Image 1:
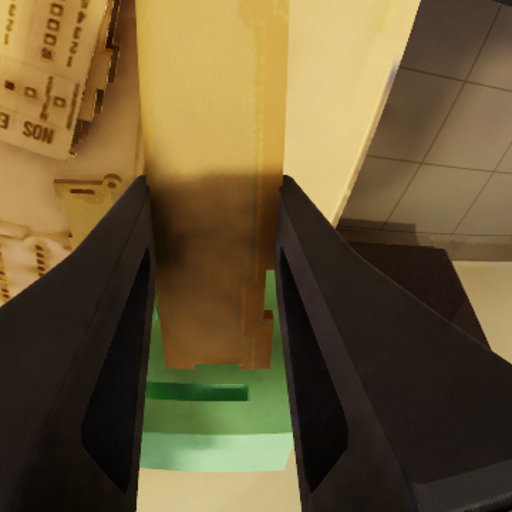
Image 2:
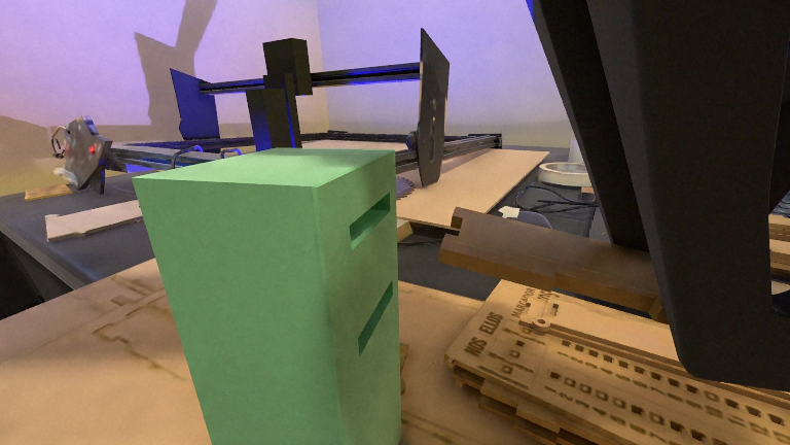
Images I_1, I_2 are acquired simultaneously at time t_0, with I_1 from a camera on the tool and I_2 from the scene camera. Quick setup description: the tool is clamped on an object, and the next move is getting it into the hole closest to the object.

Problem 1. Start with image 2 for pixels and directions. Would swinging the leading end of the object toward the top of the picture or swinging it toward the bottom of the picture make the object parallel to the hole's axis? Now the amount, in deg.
10° down
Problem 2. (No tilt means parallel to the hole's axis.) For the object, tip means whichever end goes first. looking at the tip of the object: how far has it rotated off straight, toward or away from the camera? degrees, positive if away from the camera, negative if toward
-3°
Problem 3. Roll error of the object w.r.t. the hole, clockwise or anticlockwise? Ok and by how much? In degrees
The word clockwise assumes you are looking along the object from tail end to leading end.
0°
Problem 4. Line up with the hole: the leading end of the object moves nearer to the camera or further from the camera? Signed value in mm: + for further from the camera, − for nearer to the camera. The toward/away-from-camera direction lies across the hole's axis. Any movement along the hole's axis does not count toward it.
6
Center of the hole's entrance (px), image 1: (197, 392)
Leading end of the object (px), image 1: (217, 365)
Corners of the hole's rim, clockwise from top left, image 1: (146, 381), (249, 383), (250, 401), (144, 398)
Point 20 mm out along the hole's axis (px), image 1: (193, 362)
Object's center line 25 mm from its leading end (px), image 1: (215, 300)
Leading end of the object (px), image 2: (447, 229)
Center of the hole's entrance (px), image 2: (373, 217)
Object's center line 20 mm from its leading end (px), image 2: (543, 253)
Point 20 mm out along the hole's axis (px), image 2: (453, 223)
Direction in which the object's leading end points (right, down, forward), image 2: [-0.95, -0.24, 0.21]
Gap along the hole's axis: 19 mm
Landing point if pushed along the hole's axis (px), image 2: (364, 223)
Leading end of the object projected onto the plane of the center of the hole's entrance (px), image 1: (218, 394)
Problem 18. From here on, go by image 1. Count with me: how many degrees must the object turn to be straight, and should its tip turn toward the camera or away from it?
10 degrees, away from the camera.
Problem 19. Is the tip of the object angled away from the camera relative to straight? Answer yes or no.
no
